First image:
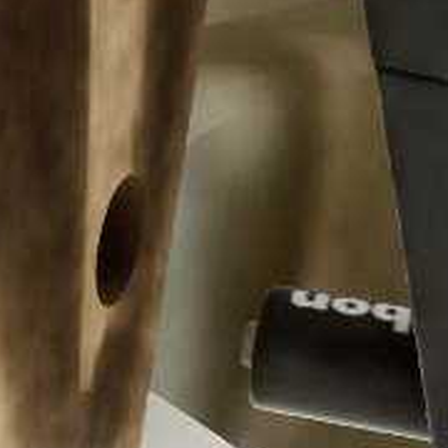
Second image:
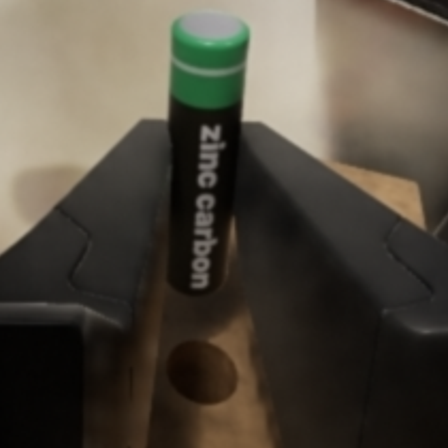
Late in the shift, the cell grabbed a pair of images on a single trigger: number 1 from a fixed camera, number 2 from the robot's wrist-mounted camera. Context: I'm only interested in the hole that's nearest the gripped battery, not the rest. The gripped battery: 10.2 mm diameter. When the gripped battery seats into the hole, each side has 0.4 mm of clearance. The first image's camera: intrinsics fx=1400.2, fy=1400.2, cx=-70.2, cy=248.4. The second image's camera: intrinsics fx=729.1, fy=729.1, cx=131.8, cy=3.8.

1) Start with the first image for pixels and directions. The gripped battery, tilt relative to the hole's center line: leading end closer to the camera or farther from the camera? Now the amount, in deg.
6° closer
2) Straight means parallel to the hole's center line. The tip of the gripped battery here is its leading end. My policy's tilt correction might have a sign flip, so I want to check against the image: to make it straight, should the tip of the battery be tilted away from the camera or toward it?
The tip should be tilted away from the camera.
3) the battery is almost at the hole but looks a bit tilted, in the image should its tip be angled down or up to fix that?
its tip should be angled up.
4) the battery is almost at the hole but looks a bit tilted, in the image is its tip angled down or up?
its tip is angled down.
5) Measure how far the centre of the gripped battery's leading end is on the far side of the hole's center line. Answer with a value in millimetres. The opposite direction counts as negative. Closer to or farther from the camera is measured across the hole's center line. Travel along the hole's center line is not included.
5.8
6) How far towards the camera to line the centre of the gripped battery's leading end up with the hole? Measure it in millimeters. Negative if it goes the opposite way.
5.8
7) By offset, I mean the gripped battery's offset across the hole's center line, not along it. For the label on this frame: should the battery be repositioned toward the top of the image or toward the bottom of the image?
Top
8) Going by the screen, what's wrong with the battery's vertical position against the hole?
It's low
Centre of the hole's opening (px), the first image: [120, 241]
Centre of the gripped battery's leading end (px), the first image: [245, 342]
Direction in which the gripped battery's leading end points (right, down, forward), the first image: [-0.93, -0.15, 0.33]
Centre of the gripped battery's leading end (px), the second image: [193, 278]
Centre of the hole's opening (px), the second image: [201, 371]
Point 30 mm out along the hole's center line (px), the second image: [238, 219]
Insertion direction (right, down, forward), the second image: [-0.13, 0.90, 0.42]
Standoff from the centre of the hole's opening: 10.6 mm
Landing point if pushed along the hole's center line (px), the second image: [182, 326]
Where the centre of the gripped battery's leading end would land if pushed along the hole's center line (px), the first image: [125, 316]
